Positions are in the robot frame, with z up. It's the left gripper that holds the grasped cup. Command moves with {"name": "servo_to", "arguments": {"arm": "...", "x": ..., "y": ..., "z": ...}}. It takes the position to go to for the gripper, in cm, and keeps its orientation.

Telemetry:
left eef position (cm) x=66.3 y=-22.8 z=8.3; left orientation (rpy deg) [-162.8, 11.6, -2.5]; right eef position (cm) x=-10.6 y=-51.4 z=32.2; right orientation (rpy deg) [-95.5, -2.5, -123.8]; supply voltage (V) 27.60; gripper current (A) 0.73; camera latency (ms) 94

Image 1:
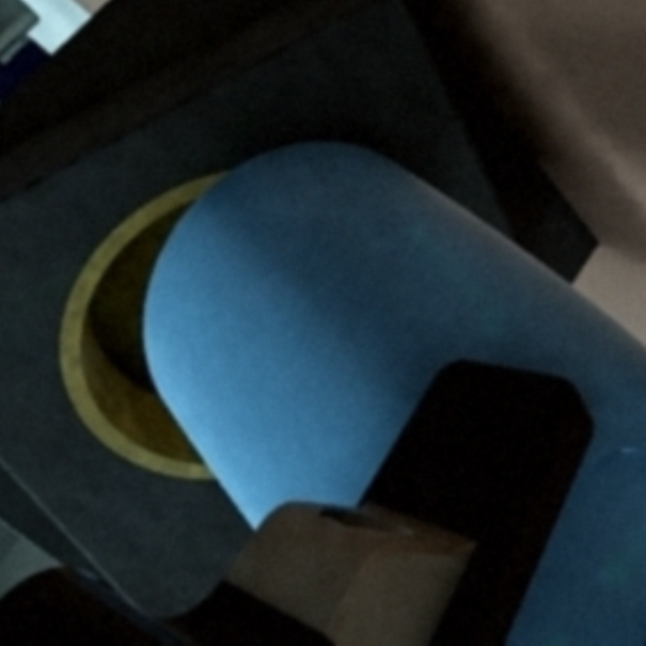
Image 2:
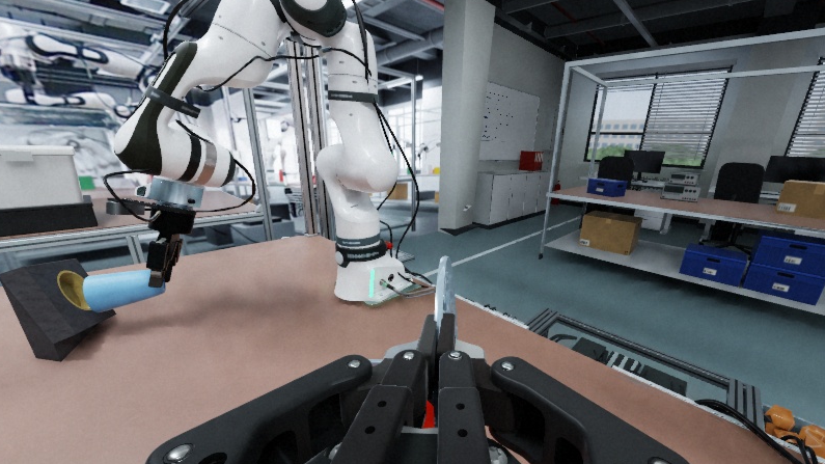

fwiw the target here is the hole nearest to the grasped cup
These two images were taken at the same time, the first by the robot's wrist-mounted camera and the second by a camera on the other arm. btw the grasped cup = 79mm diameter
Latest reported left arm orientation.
[-162.8, 11.6, -2.5]
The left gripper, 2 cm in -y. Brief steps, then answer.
Now at x=66.3 y=-22.8 z=8.3
Move by x=0.0 y=-2.0 z=0.0
x: 66.3 + 0.0 = 66.3
y: -22.8 - 2.0 = -24.8
z: 8.3 + 0.0 = 8.3
So: {"name": "servo_to", "arguments": {"arm": "left", "x": 66.3, "y": -24.8, "z": 8.3}}
